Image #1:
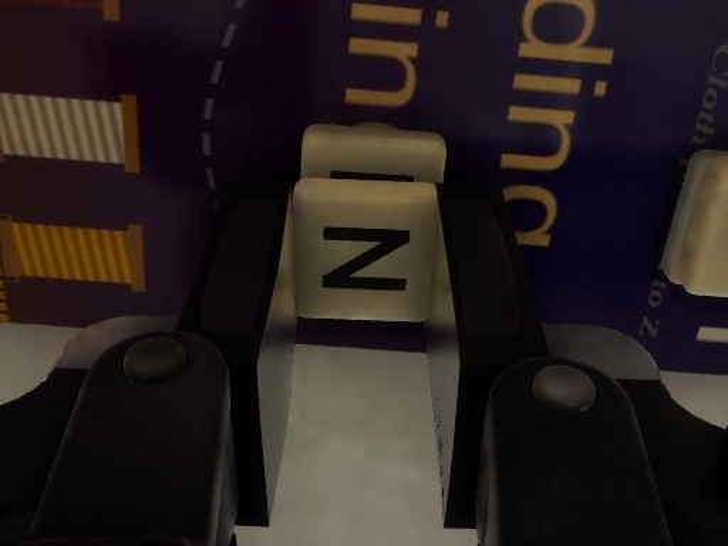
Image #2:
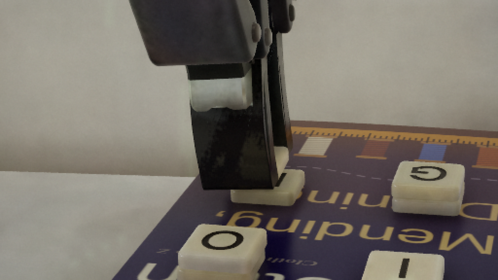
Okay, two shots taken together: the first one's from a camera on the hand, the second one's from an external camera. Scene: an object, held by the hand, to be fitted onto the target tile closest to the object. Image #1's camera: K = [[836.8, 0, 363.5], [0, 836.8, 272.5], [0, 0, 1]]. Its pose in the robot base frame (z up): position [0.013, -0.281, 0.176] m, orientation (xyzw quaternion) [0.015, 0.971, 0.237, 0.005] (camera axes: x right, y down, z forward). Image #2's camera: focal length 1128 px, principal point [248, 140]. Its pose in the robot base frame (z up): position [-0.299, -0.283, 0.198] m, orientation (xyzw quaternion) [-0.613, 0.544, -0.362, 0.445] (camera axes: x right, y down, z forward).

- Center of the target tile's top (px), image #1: [369, 205]
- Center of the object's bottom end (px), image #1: [365, 245]
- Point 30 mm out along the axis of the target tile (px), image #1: [370, 317]
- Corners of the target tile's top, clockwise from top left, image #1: [301, 131], [449, 142], [432, 273], [295, 263]
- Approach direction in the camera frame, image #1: [0.00, -0.46, 0.89]
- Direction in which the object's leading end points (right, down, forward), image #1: [0.01, -0.47, 0.88]
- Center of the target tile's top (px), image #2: [268, 179]
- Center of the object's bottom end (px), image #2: [252, 169]
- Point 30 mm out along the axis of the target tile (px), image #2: [264, 84]
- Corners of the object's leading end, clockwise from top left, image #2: [229, 157], [289, 159], [277, 182], [214, 179]
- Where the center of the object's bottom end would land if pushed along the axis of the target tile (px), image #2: [253, 177]
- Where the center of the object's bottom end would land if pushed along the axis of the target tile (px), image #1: [365, 236]

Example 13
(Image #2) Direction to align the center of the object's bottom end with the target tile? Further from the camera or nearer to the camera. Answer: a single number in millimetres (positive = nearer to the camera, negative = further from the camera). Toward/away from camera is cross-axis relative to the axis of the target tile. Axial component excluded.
1.5

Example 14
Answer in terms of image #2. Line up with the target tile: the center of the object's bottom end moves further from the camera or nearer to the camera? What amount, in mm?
1.5 mm nearer

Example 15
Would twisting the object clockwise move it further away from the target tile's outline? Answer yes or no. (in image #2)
No

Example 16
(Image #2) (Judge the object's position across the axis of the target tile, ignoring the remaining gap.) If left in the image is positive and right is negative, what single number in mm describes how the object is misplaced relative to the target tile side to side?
+4.5 mm

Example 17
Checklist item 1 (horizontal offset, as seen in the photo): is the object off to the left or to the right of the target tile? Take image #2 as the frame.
Left
